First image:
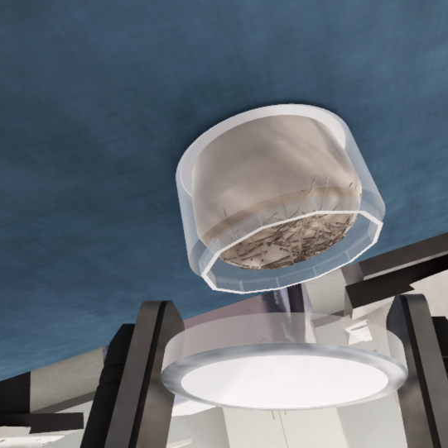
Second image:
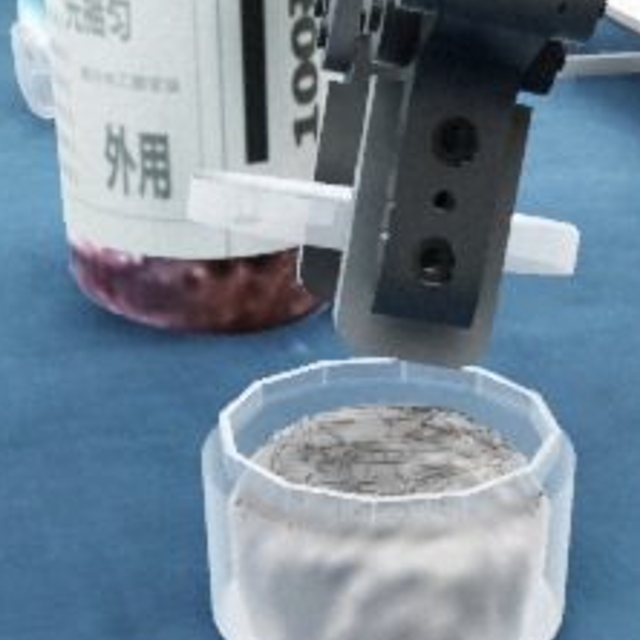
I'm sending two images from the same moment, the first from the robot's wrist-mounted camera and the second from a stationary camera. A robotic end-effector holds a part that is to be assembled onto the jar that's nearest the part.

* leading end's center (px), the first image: [284, 358]
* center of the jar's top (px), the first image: [294, 257]
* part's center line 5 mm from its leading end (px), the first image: [284, 378]
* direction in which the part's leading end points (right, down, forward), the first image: [-0.01, -0.80, 0.60]
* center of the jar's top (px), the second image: [389, 423]
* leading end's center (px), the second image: [382, 243]
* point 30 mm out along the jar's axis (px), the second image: [390, 245]
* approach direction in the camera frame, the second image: [-0.03, 0.87, 0.49]
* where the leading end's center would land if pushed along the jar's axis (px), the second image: [381, 396]
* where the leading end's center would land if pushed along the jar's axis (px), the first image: [260, 266]
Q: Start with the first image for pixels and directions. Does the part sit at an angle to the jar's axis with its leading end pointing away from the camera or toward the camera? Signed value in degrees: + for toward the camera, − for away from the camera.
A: -10.5
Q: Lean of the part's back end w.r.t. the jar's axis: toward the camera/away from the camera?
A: toward
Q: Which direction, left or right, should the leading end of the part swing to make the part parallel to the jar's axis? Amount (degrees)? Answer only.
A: left, 14.2°
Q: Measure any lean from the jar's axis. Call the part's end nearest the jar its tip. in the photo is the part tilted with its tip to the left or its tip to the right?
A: right
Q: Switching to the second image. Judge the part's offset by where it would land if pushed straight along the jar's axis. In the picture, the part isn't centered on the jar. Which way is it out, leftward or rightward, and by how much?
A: Leftward, 1.4 mm
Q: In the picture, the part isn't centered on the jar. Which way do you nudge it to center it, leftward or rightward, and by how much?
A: Rightward, 1.4 mm
